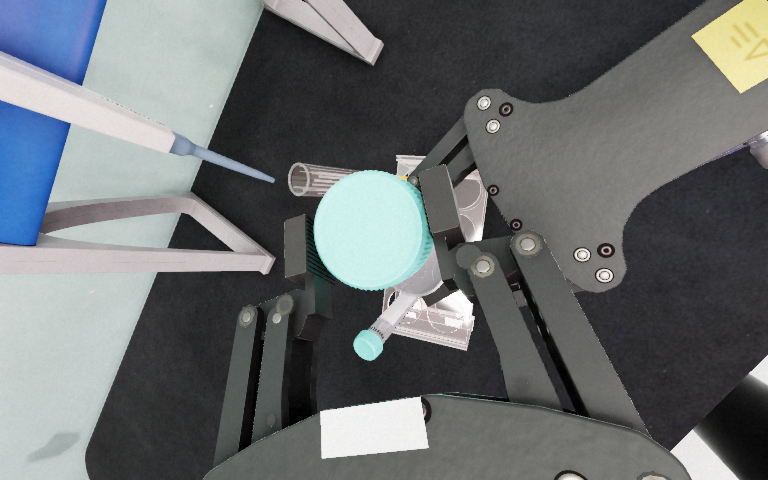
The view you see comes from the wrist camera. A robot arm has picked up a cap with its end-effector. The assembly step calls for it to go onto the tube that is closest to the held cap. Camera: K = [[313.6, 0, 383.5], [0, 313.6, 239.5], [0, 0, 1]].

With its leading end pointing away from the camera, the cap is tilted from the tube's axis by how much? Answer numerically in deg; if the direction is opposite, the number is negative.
4.3

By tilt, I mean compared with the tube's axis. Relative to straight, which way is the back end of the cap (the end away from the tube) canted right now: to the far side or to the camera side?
Camera side

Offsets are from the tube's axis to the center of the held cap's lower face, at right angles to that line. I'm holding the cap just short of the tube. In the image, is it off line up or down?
up

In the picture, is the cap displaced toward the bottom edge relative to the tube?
No

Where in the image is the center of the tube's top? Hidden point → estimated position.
(413, 262)

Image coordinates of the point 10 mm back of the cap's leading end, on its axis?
(370, 230)

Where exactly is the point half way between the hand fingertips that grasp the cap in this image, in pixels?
(366, 196)

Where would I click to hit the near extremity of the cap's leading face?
(433, 214)

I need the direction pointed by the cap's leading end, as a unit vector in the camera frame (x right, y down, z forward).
[0.27, -0.04, 0.96]

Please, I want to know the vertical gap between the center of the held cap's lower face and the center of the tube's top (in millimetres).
31.4 mm

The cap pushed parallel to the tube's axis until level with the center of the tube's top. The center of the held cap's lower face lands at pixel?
(407, 228)
